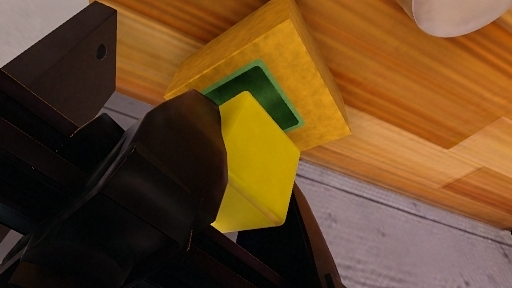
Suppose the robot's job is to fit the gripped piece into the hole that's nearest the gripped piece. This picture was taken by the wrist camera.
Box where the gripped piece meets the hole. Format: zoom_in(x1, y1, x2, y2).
zoom_in(120, 30, 350, 260)
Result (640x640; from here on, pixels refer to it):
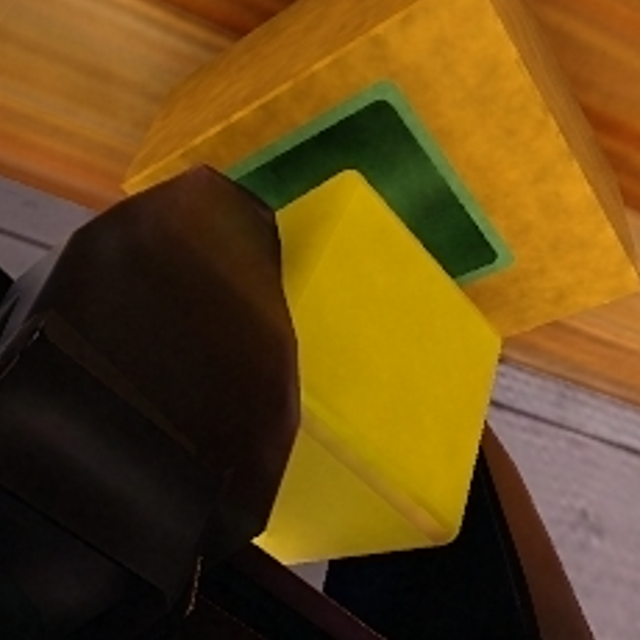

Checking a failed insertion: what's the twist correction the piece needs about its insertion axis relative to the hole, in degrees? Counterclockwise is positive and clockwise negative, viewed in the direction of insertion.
-7°

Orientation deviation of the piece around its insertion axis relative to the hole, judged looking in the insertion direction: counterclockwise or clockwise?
counterclockwise

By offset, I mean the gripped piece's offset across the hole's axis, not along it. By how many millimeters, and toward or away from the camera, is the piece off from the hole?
2.5 mm toward the camera.

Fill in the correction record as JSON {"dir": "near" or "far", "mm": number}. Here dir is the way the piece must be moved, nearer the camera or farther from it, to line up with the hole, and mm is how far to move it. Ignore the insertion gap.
{"dir": "far", "mm": 2.5}

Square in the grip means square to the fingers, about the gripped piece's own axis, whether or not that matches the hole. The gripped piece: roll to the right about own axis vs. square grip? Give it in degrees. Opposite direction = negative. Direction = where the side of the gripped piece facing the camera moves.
-1
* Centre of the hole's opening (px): [356, 228]
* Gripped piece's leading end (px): [352, 292]
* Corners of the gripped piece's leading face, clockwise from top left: [205, 251], [356, 158], [507, 334], [349, 387]
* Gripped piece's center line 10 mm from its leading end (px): [327, 347]
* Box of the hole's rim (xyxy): [205, 94, 501, 326]
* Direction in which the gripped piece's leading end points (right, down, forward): [0.28, -0.70, 0.66]
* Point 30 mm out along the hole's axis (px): [333, 392]
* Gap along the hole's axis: 15.4 mm
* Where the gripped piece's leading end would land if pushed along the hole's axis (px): [362, 216]
